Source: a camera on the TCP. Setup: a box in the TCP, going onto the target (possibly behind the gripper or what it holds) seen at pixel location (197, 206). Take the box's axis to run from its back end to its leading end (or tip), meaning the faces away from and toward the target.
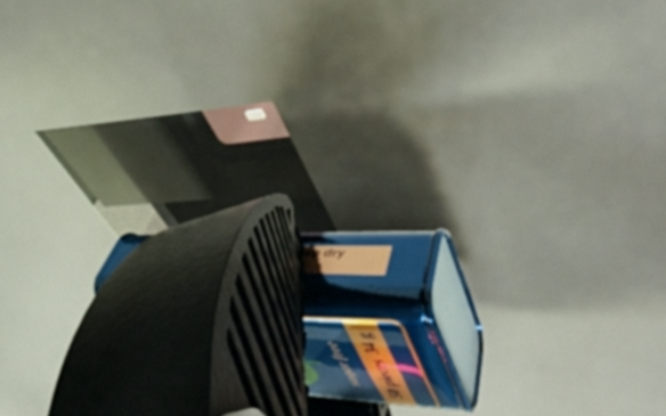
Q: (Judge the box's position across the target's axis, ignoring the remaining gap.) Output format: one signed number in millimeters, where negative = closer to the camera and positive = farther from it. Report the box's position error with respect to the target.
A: -8.7
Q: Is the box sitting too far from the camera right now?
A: No
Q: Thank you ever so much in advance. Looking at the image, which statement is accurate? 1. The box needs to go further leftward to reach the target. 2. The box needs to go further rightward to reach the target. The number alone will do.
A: 1
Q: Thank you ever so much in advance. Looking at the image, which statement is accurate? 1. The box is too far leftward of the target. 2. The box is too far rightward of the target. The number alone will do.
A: 2
